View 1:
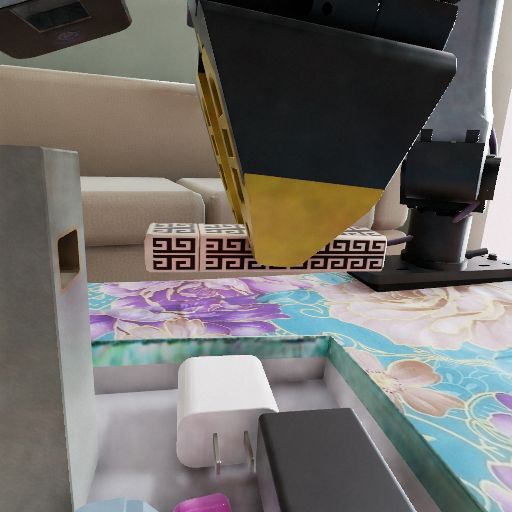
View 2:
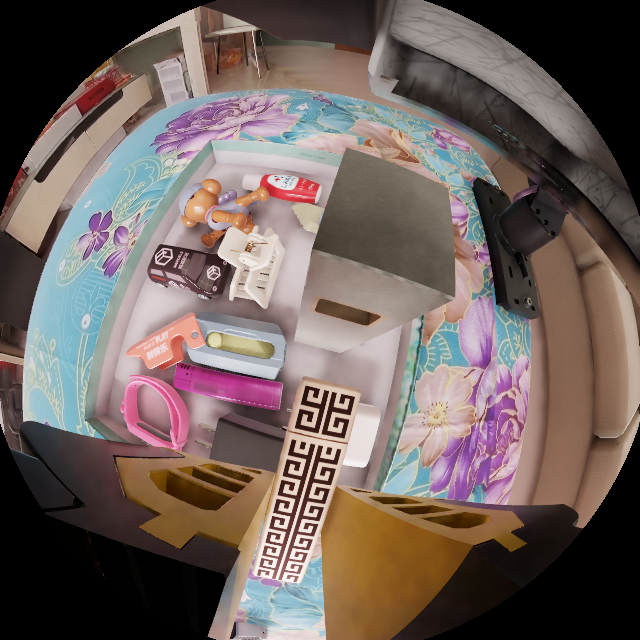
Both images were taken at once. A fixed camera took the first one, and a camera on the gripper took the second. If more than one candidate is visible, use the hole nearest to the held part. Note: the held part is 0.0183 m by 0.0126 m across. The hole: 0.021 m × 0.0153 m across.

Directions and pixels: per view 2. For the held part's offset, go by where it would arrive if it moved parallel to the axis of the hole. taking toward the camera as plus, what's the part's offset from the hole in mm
+3.8 mm

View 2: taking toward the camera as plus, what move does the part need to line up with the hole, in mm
-3.8 mm
